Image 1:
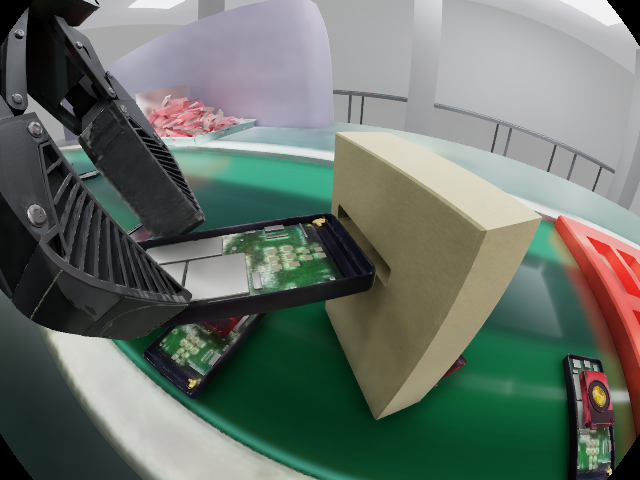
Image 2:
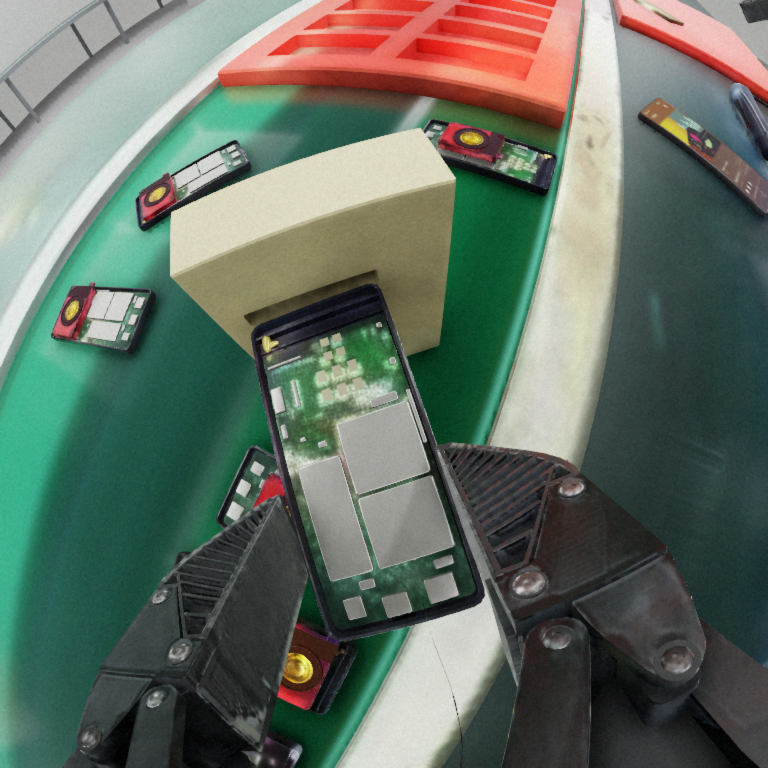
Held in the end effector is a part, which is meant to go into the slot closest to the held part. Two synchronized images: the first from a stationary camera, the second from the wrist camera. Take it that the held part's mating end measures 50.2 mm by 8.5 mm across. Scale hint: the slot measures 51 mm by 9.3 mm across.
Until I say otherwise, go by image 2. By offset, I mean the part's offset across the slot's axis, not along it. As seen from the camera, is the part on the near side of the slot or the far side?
far
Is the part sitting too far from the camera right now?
Yes
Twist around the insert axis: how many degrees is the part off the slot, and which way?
3°, counterclockwise
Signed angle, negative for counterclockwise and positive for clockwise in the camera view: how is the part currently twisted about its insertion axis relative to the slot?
-3°
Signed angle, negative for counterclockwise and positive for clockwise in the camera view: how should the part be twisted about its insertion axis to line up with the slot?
3°
